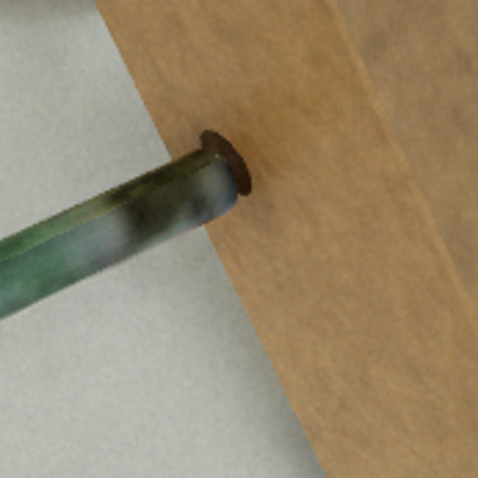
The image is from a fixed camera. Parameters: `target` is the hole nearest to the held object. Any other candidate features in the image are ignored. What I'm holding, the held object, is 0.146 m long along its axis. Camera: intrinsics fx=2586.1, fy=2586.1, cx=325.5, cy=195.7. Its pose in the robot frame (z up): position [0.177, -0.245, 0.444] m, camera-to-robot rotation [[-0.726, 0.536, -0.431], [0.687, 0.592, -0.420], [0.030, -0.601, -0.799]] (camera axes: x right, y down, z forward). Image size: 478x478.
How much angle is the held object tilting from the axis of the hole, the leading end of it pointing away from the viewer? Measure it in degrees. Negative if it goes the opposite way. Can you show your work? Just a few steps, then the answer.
If it were straight, the held object would be seen about 66° from end-on
It's seen about 59° from end-on
Its tail end leans 66 - 59 = 7° toward the viewer, so its leading end points away from the viewer
Final answer: 7
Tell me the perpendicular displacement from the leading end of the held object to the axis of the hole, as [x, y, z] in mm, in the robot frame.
[0.0, -0.1, 1.9]
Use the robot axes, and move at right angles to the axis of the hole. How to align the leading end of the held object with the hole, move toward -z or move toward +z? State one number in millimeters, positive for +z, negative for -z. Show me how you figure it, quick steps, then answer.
Move toward the bottom of the picture ≈ -1.0 mm, along [0.00, 0.87, -0.50]
Move away from the viewer ≈ -1.6 mm, along [0.00, -0.50, -0.87]
z: -1.0 × -0.5 + -1.6 × -0.87 = 1.9 mm
Final answer: 1.9
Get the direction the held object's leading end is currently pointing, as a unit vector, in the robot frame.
[-0.98, 0.07, -0.19]
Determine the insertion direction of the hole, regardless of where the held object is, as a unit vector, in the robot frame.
[-1.00, 0.00, 0.00]
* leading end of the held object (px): (222, 176)
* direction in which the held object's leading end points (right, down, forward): [0.75, -0.37, 0.55]
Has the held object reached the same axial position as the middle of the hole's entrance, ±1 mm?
yes
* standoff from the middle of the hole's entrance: 0.8 mm
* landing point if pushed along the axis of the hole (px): (226, 173)
